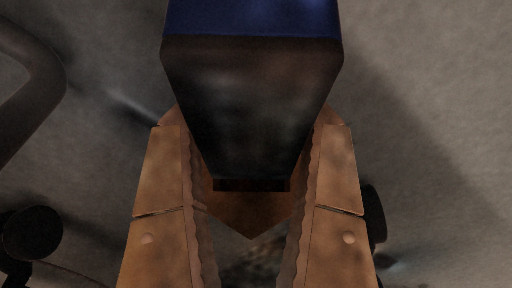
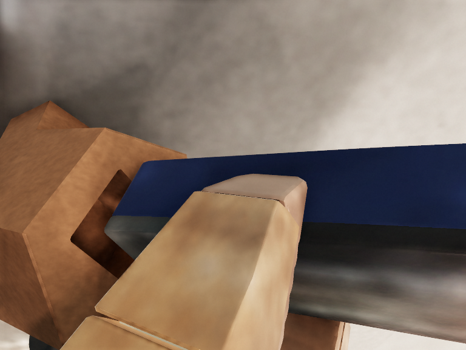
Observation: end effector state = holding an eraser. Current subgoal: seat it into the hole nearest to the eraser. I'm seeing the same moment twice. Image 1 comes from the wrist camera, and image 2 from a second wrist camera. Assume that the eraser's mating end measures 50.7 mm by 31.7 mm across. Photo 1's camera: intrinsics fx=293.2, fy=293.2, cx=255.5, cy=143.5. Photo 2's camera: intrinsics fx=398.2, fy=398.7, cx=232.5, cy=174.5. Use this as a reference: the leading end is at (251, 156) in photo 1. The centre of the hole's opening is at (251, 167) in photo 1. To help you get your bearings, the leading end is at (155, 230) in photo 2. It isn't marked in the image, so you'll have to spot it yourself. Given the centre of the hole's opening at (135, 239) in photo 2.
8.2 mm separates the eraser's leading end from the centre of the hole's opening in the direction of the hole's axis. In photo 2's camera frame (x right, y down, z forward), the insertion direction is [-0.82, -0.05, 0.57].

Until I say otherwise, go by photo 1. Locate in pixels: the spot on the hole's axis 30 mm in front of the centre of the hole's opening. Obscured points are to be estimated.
(251, 156)
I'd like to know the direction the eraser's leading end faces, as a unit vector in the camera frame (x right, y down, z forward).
[-0.02, 0.38, 0.92]
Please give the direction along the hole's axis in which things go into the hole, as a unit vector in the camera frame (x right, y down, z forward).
[-0.01, 0.29, 0.96]
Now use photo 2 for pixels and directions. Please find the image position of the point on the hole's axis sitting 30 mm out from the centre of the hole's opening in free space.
(191, 250)
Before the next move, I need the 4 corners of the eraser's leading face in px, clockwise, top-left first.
(140, 162), (196, 230), (169, 293), (99, 230)
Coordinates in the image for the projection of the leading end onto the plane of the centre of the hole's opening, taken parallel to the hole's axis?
(141, 228)
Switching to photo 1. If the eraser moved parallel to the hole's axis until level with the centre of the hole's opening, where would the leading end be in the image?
(251, 159)
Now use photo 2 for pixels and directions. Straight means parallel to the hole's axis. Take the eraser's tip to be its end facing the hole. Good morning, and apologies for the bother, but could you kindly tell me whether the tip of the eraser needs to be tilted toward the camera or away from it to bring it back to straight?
Away
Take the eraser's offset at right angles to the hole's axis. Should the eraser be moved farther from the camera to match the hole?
No
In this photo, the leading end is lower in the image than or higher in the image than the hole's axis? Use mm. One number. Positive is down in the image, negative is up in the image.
-5
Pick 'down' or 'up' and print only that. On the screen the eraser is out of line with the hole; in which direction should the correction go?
down
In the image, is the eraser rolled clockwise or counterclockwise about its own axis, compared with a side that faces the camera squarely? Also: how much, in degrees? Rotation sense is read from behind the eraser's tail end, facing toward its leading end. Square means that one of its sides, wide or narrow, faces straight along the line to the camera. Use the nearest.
Clockwise, 31°
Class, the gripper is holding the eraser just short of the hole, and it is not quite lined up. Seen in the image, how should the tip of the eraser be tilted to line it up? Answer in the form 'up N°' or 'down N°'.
up 5°
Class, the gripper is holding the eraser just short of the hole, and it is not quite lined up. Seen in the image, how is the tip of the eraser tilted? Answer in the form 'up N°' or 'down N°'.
down 5°
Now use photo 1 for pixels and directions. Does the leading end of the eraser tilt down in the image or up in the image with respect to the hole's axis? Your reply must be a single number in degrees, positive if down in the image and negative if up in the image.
+6
